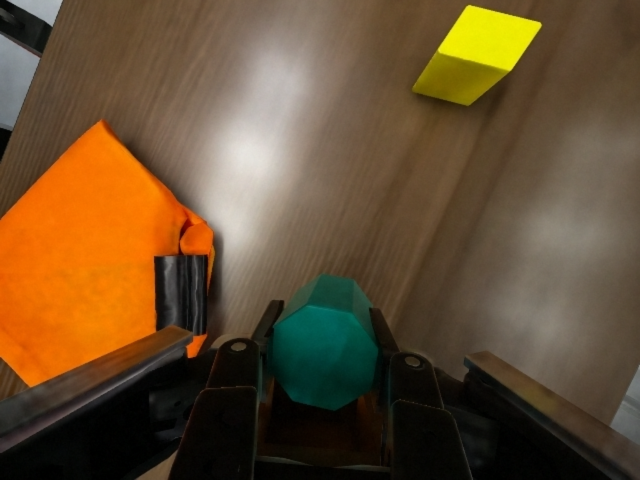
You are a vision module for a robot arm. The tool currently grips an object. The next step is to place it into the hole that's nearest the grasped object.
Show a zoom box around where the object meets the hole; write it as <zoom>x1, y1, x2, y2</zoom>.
<zoom>210, 200, 490, 480</zoom>
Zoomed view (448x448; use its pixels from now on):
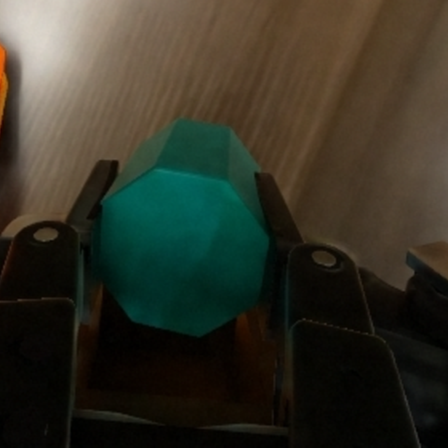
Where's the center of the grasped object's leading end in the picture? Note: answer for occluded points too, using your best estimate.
(177, 275)
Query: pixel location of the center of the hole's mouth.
(170, 327)
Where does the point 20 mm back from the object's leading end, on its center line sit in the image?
(188, 206)
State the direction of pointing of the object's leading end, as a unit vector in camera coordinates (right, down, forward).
[-0.14, 0.98, 0.16]
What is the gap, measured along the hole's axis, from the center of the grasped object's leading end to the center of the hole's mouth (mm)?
11
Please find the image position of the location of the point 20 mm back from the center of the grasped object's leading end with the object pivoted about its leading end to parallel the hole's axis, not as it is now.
(184, 202)
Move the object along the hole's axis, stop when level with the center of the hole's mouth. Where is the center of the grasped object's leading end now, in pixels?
(173, 316)
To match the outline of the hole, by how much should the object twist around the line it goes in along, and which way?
Anticlockwise, 7°.
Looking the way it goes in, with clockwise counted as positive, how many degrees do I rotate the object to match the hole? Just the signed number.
-7
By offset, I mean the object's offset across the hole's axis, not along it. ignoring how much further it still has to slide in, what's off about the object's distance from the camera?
it's too far
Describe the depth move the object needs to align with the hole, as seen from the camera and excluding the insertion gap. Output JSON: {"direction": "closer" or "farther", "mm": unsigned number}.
{"direction": "closer", "mm": 5}
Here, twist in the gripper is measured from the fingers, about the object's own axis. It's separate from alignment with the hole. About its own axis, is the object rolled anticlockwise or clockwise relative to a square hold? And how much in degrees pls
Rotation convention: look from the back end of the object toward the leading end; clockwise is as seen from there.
6° clockwise
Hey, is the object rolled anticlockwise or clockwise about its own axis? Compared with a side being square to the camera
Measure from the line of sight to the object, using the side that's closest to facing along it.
clockwise
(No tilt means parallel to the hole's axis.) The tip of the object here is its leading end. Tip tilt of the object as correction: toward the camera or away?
As correction, the tip should be tilted 7° toward the camera.
